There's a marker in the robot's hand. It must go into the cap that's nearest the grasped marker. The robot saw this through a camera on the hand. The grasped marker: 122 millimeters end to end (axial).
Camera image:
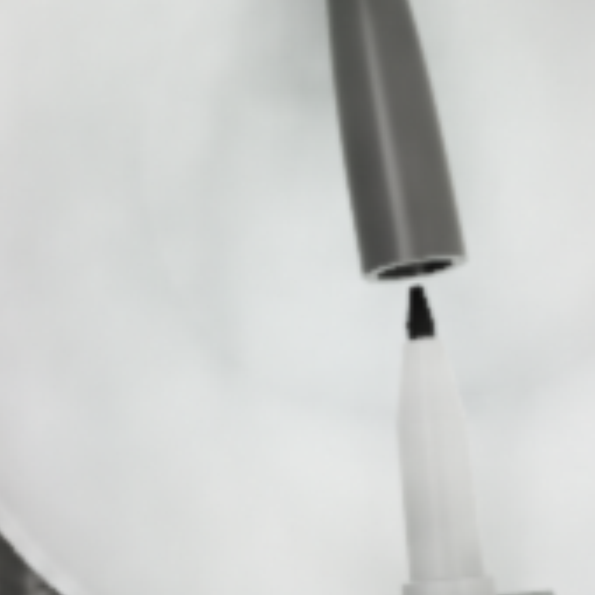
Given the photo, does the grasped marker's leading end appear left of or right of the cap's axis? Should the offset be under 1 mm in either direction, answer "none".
none

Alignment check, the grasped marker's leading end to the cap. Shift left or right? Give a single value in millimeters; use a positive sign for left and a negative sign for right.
-0.2

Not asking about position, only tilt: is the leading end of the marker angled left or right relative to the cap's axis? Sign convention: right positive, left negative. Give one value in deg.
4

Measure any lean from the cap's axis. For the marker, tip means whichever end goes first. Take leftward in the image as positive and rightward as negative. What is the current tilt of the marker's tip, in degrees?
-4°
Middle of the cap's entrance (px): [415, 269]
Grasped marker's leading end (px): [415, 283]
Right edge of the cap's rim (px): [454, 262]
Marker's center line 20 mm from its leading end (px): [433, 450]
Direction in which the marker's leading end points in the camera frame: [-0.09, -0.98, 0.18]
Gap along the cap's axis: 1.7 mm
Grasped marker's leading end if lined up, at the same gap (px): [417, 283]
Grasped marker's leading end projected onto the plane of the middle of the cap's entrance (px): [413, 269]
